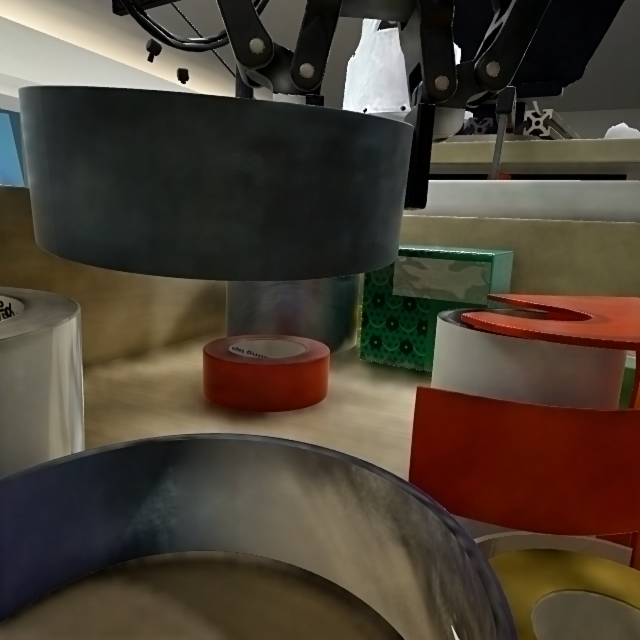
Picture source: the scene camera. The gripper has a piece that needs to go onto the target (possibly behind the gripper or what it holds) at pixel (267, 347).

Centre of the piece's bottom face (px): (228, 238)
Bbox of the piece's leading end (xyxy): [35, 214, 397, 281]
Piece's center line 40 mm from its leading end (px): (230, 136)
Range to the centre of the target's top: 21.1 cm
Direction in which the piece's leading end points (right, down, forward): [-0.08, 0.94, 0.32]
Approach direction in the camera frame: [-0.04, 0.98, 0.20]
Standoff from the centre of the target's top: 44.8 mm
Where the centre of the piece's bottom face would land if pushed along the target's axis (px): (228, 343)
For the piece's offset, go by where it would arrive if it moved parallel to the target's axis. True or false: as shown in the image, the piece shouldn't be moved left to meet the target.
True
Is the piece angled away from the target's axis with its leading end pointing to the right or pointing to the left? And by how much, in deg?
Left, 1°
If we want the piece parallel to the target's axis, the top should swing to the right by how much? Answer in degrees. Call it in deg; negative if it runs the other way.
-1
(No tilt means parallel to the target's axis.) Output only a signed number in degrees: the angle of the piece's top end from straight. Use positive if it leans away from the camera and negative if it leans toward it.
-8
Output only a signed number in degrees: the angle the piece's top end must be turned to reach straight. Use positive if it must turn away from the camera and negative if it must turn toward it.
8
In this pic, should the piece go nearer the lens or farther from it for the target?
Nearer
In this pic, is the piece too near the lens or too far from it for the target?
Too far
